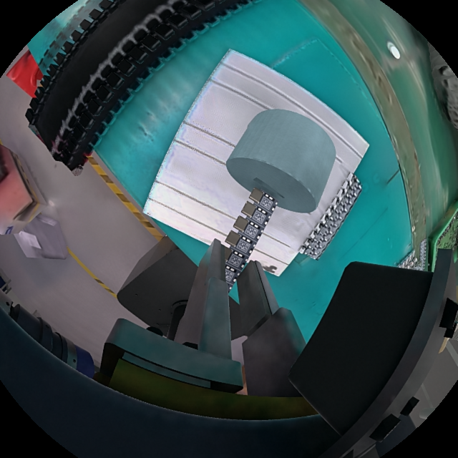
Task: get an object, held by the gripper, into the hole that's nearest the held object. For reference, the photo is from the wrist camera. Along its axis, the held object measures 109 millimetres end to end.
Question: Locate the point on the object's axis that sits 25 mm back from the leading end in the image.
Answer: (250, 225)

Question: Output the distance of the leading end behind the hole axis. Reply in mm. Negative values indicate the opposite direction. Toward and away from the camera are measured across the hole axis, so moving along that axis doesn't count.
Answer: 6.8

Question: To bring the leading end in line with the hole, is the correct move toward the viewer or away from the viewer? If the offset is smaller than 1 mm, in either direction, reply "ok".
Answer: toward

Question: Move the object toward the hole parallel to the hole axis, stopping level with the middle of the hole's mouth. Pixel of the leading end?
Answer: (268, 191)

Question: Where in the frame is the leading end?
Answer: (267, 193)

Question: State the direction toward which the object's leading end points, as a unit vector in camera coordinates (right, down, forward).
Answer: [0.47, -0.88, 0.06]

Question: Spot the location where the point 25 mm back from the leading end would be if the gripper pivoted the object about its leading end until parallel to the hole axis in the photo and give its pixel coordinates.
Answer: (250, 225)

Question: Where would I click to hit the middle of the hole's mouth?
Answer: (269, 188)

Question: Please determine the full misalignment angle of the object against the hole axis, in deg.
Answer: 1
